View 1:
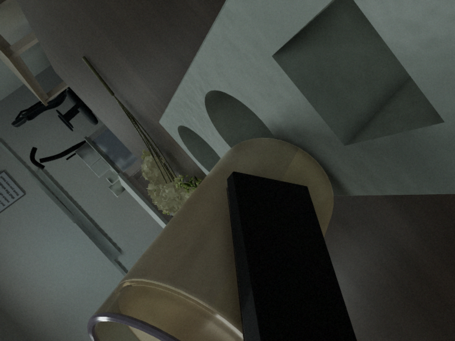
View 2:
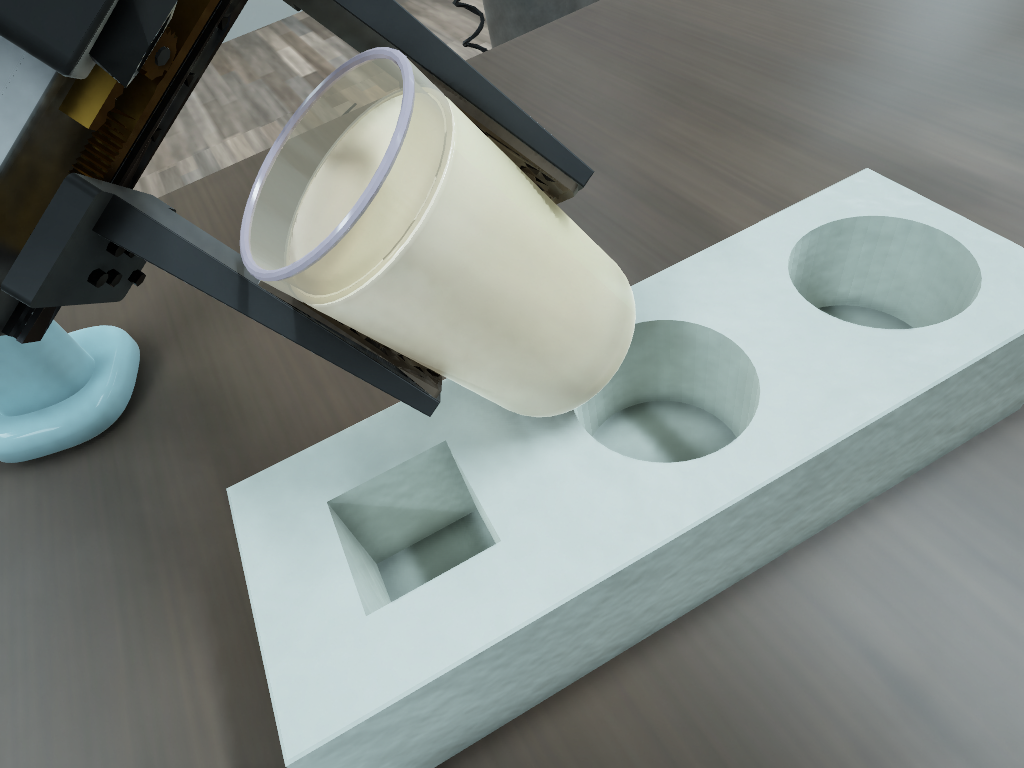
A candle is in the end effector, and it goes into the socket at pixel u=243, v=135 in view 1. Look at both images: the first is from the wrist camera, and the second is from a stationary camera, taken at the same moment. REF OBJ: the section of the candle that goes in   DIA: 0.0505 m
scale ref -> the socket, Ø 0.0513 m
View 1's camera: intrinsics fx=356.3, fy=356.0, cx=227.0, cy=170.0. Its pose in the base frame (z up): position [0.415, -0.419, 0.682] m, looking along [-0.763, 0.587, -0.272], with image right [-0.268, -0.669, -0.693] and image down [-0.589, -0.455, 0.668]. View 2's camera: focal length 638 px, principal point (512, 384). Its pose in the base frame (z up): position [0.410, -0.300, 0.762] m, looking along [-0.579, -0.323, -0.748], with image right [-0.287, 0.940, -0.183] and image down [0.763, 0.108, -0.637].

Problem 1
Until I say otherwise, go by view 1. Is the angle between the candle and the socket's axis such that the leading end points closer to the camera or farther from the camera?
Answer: farther
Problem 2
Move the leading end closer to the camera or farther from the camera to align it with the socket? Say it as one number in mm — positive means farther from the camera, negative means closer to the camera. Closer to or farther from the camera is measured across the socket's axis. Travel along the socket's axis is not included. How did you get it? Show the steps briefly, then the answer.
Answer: View 1: leading end at (274, 187), socket at (243, 135)
View 2: leading end at (559, 336), socket at (662, 384)
Let g be the gap along the axis, d the offset away from view 1's camera, and s the offset downward in view 1
s ≈ 26.3 mm
In view 1 it looks 5.2 mm out along the axis: 0.93 g + 0.36 d - 0.03 s = 5.2
In view 2 it looks -28.2 mm across the axis (right is positive): 0.7 d - 0.72 s = -28.2
Solving: g = 11.6 mm, d = -13.2 mm
=> 13.2
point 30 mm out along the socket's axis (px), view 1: (197, 178)
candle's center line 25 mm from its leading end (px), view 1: (252, 227)
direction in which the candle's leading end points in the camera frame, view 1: [0.43, -0.57, 0.70]
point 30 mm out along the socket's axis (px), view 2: (661, 306)
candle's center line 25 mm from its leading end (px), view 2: (505, 297)
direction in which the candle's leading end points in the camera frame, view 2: [0.61, 0.35, 0.71]
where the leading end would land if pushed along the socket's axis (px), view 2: (564, 363)
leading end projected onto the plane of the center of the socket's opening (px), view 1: (292, 168)
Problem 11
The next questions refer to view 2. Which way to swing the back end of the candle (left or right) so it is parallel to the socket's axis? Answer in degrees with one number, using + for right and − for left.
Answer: 27
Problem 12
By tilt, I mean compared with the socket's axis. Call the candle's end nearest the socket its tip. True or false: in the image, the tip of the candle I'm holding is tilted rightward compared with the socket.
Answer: True
